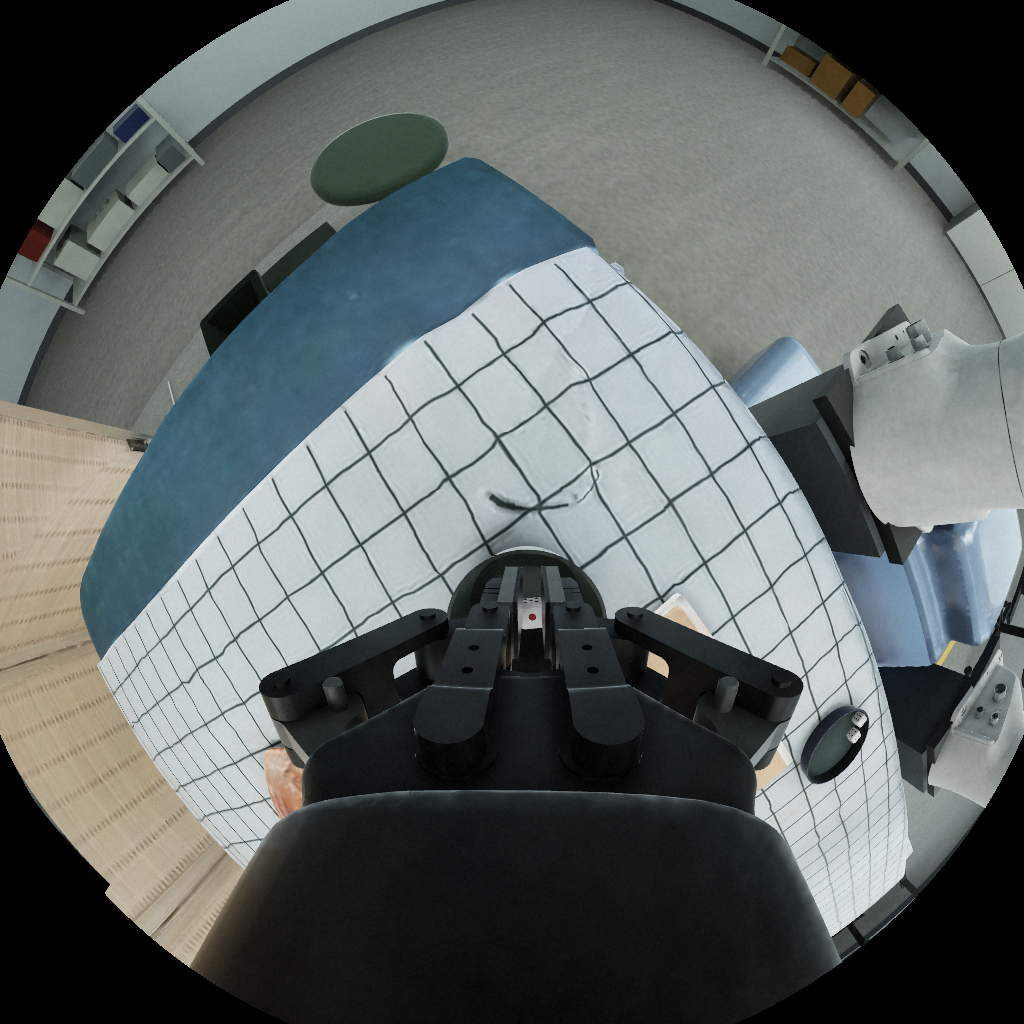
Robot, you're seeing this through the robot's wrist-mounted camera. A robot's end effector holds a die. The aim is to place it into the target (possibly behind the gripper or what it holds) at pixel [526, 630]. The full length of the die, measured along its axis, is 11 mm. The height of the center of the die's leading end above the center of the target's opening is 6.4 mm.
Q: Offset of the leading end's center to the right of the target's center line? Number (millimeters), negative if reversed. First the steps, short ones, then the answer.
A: Leading end at (532, 608), target at (526, 630)
Gap along the axis ≈ 6.4 mm
Pushed straight in, it lands at (532, 605)
Its miss has a component of 6.5 px right
Scale that way ≈ 2.19 px/mm
Offset = 6.5 / 2.19 = 3.0 mm
Final answer: +3.0
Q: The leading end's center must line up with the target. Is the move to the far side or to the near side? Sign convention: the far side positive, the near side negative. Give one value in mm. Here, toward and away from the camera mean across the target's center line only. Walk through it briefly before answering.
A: Leading end at (532, 608), target at (526, 630)
Gap along the axis ≈ 6.4 mm
Pushed straight in, it lands at (532, 605)
Its miss has a component of 24.8 px to the near side
Scale that way ≈ 2.08 px/mm
Offset = 24.8 / 2.08 = 11.9 mm
Final answer: +11.9
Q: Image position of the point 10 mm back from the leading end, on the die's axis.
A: (532, 616)
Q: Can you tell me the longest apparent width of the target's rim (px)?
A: 154
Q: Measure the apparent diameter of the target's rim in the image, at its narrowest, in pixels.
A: 145
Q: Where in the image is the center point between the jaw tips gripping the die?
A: (532, 595)
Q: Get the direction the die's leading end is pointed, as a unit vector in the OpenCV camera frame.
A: [0.06, -0.05, 1.00]
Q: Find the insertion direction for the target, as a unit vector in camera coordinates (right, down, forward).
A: [0.04, 0.00, 1.00]
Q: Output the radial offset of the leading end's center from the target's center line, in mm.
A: 12.3
